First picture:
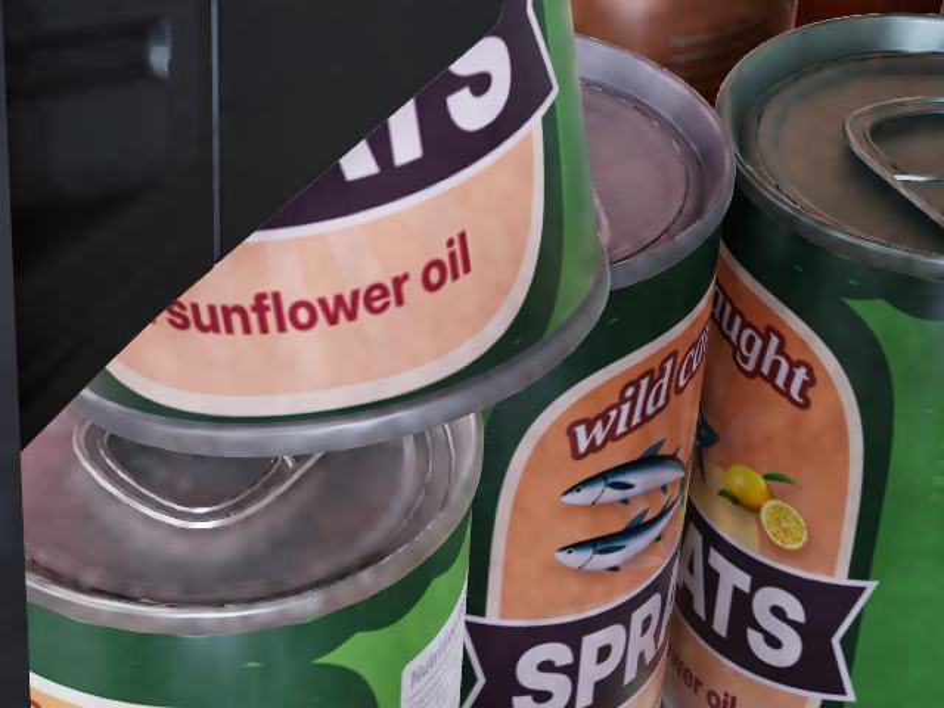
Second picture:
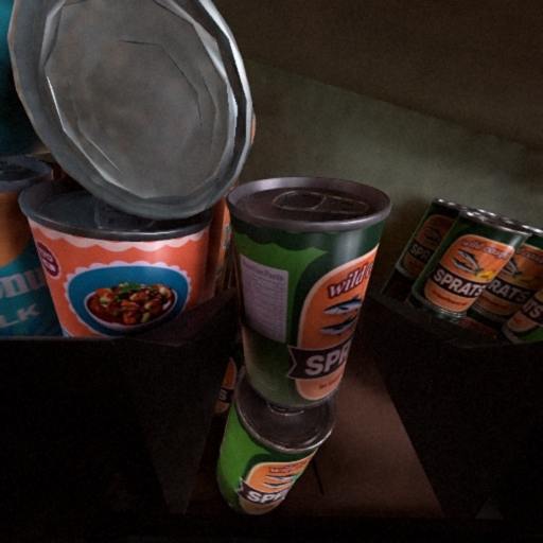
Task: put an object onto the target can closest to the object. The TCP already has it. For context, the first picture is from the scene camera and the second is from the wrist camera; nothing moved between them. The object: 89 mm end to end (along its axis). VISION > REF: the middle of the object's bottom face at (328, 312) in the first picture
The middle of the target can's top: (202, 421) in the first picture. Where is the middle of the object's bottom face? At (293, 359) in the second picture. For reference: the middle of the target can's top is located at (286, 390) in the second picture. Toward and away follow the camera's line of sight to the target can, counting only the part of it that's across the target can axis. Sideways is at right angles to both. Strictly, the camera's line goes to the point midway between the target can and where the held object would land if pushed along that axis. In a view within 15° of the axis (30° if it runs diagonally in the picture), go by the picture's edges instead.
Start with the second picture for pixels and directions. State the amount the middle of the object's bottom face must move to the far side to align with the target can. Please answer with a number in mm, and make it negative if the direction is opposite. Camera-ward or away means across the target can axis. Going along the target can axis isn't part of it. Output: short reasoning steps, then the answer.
The second picture: bottom at (293, 359), target can at (286, 390)
The first picture: bottom at (328, 312), target can at (202, 421)
Let g be the gap along the axis, d the offset away from the second picture's camera, and s the offset to the right in the second picture
s ≈ -3.2 mm
In the second picture it looks 15.3 mm out along the axis: 0.59 g + 0.81 d + 0.02 s = 15.3
In the first picture it looks 12.0 mm across the axis (right is positive): 0.99 d + 0.14 s = 12.0
Solving: g = 8.8 mm, d = 12.6 mm
Final answer: -12.6

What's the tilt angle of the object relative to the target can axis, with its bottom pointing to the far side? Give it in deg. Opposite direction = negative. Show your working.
If it were straight, the object would be seen about 43° from end-on
It's seen about 36° from end-on
Its tail end leans 43 - 36 = 7° to the near side, so its bottom points to the far side
Final answer: 7

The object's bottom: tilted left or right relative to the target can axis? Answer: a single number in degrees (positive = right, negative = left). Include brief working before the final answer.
Bottom at (293, 359)
50 mm back along its center line: (298, 285)
If it were straight, that would be at (323, 284)
The difference has a component of 22.0 px left
At about 2.34 px/mm, that's 22.0 / 2.34 = 9.4 mm
Its tail end leans asin(9.4 / 50) = 11° that way, so its bottom points right
Final answer: 11
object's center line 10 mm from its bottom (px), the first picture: (312, 217)
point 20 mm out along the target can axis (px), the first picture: (199, 246)
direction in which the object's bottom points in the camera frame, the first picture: [0.13, 0.87, 0.47]
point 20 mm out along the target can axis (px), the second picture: (297, 365)
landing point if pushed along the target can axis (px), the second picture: (289, 369)
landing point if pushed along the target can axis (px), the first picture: (327, 386)

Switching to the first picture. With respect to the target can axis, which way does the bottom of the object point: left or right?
right

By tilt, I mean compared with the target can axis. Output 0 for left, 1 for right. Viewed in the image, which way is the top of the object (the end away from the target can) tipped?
0
